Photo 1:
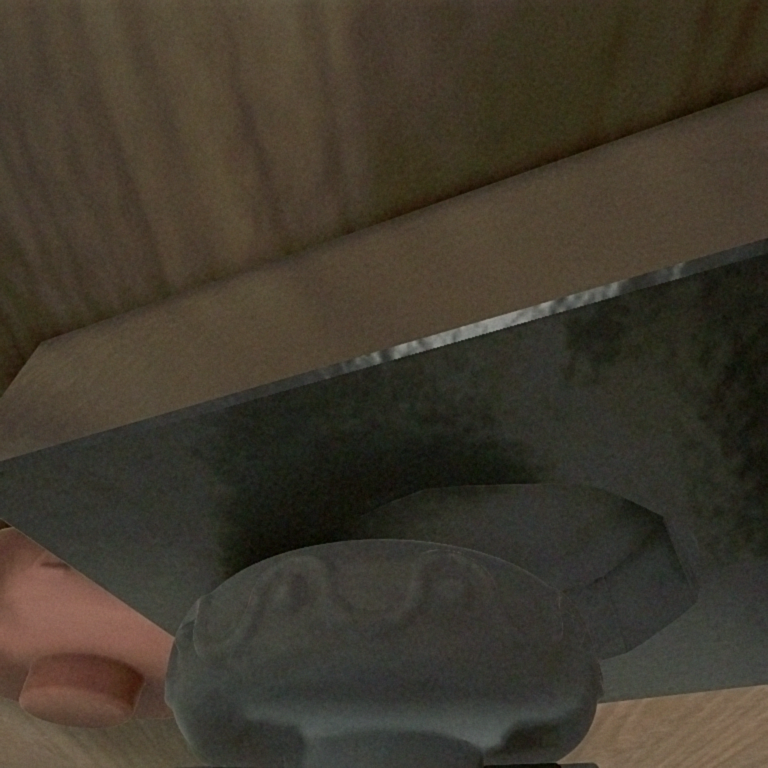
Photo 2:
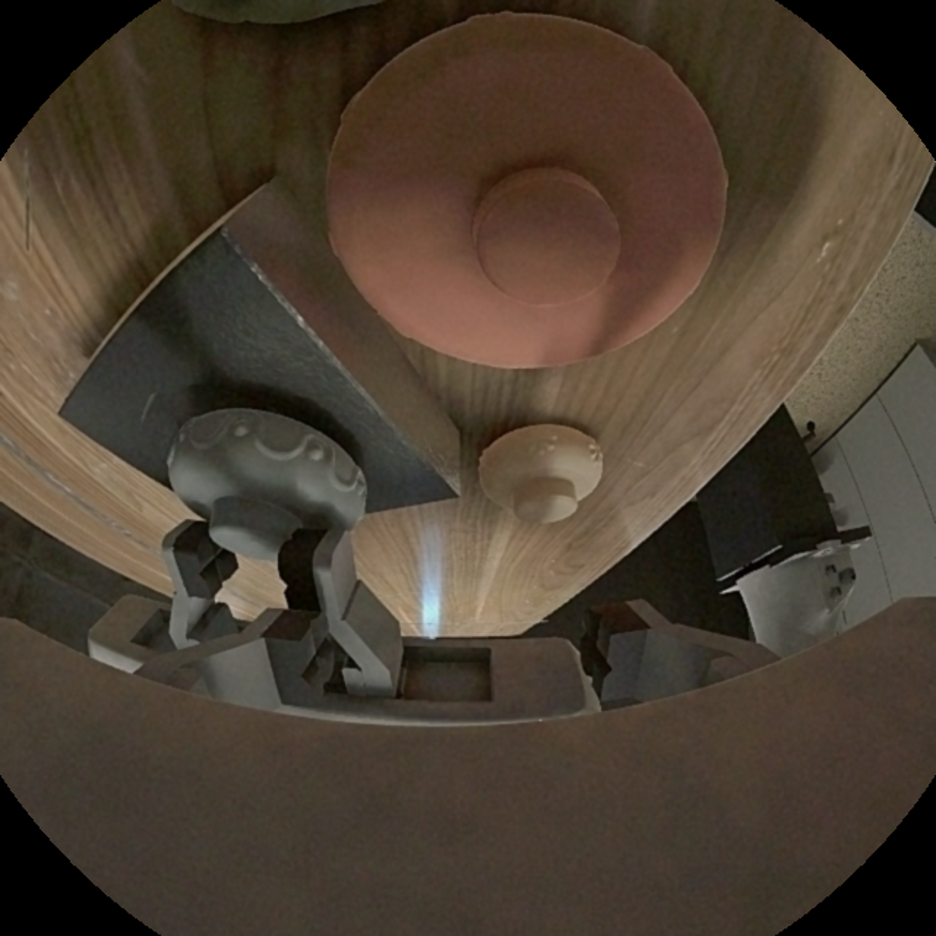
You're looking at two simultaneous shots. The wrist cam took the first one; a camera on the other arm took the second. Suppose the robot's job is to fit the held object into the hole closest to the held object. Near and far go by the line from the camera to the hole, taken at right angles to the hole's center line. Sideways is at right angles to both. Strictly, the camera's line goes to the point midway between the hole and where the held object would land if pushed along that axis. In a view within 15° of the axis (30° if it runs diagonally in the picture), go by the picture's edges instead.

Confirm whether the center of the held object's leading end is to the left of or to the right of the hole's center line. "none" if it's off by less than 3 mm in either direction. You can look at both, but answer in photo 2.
right
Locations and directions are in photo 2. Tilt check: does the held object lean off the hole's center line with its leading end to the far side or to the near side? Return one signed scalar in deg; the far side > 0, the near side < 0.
0
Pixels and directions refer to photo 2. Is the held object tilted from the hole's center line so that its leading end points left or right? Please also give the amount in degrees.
right, 1 deg
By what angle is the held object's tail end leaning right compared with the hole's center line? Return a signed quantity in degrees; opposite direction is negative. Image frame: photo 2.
-1
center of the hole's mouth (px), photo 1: x=488, y=605
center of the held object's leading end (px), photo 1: x=384, y=626
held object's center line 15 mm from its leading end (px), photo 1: x=384, y=733
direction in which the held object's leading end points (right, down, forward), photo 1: [0.00, -0.68, 0.73]
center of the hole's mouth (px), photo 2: x=230, y=453
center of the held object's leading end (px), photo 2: x=271, y=463
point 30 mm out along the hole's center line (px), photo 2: x=205, y=542
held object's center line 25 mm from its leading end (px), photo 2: x=252, y=541
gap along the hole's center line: 4 mm
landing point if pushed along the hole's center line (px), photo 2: x=274, y=453
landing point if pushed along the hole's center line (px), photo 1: x=384, y=603
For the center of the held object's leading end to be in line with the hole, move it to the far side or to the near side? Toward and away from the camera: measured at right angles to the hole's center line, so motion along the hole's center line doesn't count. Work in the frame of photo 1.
far side
